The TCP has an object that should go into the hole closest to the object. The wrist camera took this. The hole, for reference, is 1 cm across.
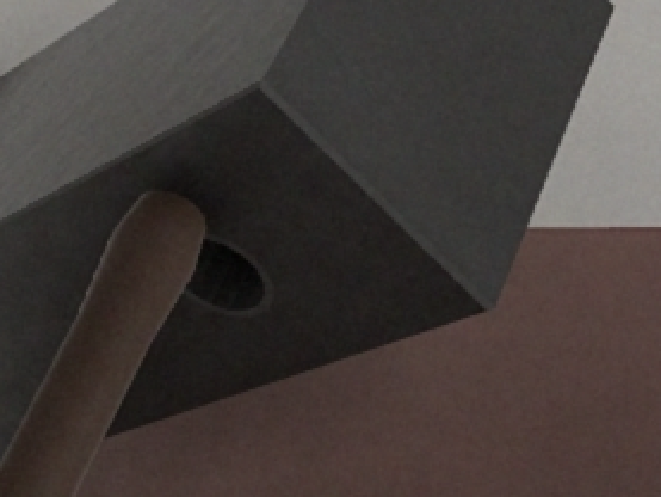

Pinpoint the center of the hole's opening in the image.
(216, 274)
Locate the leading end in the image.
(172, 214)
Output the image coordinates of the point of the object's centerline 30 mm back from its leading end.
(35, 482)
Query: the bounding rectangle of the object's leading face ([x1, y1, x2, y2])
[137, 188, 208, 240]
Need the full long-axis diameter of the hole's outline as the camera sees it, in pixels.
104 px
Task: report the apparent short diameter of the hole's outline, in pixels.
58 px
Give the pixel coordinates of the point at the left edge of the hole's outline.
(171, 248)
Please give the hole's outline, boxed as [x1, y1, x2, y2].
[169, 238, 264, 310]
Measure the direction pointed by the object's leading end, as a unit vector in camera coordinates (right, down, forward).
[0.39, -0.68, 0.63]
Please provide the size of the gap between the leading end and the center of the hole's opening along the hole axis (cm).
0.15 cm
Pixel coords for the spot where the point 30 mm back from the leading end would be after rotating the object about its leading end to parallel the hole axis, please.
(23, 471)
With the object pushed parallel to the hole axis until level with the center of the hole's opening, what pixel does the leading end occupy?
(178, 203)
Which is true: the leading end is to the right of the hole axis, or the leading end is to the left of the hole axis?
Left
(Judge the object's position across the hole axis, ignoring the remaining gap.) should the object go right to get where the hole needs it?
yes
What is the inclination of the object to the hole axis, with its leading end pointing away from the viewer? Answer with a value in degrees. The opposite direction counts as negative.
-1
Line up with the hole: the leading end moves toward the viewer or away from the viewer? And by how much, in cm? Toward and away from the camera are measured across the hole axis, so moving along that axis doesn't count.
Away, 0.72 cm
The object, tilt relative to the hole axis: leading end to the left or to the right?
Left
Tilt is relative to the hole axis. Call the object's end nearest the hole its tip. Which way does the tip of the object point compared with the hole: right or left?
Left
